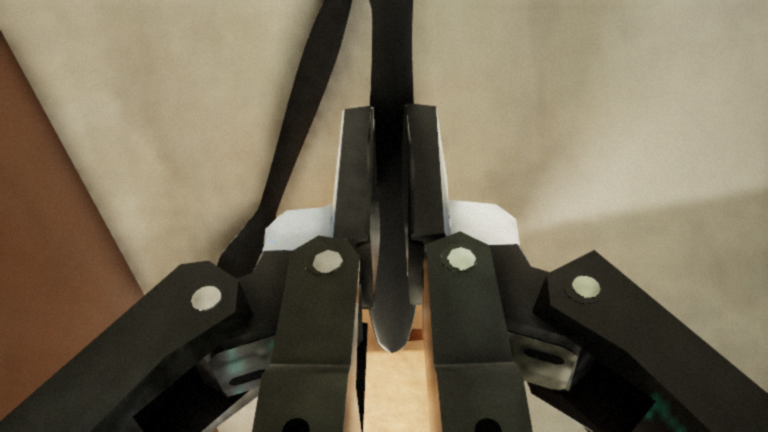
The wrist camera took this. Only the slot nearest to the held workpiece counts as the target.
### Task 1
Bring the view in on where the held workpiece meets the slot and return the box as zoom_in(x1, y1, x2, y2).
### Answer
zoom_in(290, 160, 520, 390)
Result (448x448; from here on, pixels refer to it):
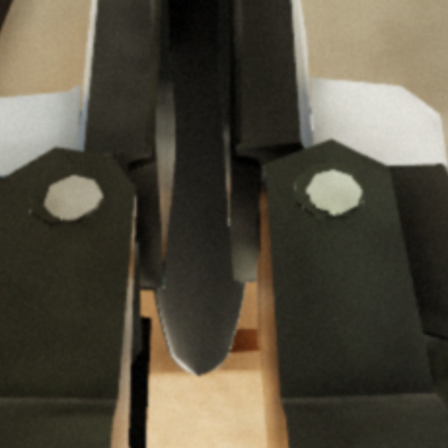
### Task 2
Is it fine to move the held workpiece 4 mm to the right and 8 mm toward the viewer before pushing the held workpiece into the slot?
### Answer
No. That move goes the wrong way. Shift the held workpiece 4 mm to the right and 8 mm away from the viewer. Then push it straight in.
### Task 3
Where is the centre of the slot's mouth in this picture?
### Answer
[228, 340]
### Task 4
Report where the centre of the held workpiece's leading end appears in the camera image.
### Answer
[199, 369]
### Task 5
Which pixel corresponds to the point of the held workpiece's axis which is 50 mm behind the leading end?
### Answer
[195, 66]
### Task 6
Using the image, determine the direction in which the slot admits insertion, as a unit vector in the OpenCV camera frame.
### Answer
[0.04, 0.84, 0.55]
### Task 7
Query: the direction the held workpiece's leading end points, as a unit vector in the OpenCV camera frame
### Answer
[0.02, 0.84, 0.55]
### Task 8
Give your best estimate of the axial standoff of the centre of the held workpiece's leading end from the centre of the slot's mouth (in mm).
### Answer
2 mm
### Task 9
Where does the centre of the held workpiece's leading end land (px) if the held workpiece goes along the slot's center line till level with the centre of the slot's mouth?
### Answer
[199, 380]
